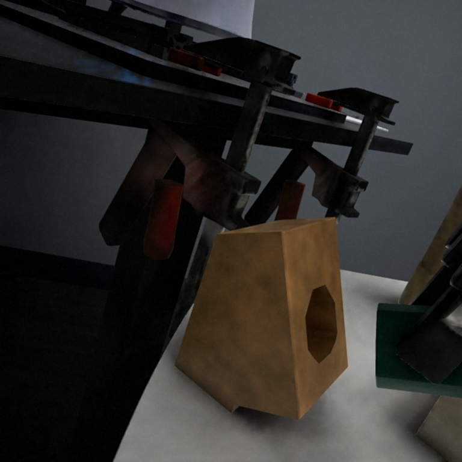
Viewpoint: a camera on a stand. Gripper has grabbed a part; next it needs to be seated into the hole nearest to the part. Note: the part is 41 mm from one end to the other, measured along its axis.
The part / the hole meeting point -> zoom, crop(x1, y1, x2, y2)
crop(240, 270, 430, 460)
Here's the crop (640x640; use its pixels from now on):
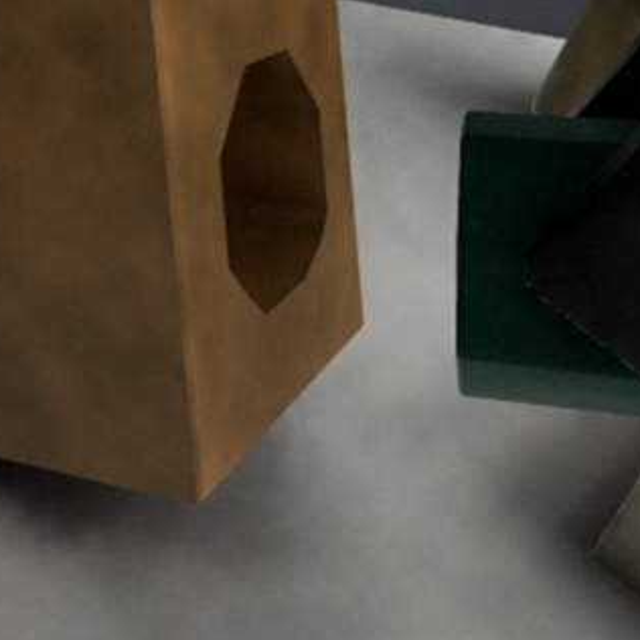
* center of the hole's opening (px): (278, 177)
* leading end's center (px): (458, 247)
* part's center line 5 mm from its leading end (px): (494, 250)
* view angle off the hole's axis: 66.6 degrees
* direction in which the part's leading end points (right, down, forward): [-0.93, 0.00, 0.36]
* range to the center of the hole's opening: 24.4 cm
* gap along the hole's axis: 28.9 mm
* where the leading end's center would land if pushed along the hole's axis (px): (274, 226)
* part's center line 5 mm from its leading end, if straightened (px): (492, 251)

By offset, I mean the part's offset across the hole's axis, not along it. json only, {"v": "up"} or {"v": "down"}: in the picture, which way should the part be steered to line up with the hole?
{"v": "up"}

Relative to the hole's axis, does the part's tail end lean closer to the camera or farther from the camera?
farther

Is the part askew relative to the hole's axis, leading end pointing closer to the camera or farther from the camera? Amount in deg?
closer, 14.2 degrees
